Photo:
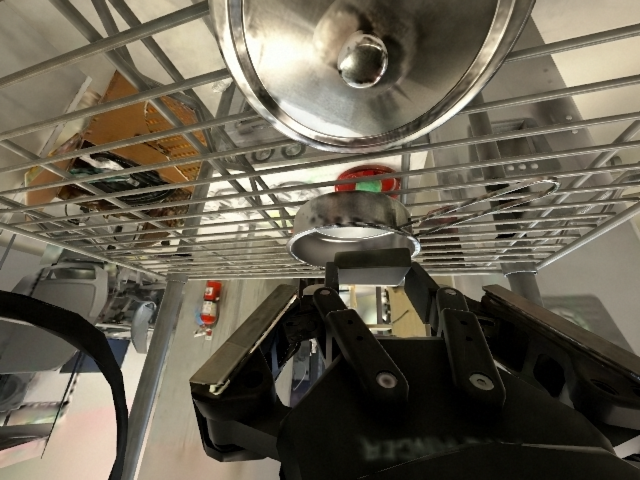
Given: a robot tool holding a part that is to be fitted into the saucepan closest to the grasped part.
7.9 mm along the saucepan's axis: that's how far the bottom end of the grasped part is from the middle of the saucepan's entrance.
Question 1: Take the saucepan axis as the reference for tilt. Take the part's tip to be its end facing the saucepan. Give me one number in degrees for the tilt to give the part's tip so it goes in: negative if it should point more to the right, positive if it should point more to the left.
-3°
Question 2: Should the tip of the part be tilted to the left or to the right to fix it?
The tip should be tilted to the right.
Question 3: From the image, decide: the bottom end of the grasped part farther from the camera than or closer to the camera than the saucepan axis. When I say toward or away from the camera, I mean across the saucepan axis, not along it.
closer
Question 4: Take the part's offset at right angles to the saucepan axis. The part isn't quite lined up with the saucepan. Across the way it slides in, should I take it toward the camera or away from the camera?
away
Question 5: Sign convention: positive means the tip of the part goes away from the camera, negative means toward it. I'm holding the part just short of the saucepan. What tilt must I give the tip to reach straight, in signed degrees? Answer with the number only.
-6
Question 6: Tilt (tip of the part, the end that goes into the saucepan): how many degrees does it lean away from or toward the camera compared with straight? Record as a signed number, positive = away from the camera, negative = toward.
6°
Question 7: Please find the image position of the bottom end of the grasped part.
(370, 258)
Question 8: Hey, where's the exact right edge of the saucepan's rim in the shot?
(413, 253)
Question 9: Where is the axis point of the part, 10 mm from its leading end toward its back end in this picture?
(372, 271)
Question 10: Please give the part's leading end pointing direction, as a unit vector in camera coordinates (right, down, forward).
[0.01, -0.87, 0.48]
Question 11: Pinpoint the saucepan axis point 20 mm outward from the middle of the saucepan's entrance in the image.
(351, 279)
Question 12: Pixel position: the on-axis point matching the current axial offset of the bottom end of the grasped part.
(351, 263)
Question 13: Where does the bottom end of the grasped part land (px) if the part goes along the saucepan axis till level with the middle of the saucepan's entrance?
(370, 247)
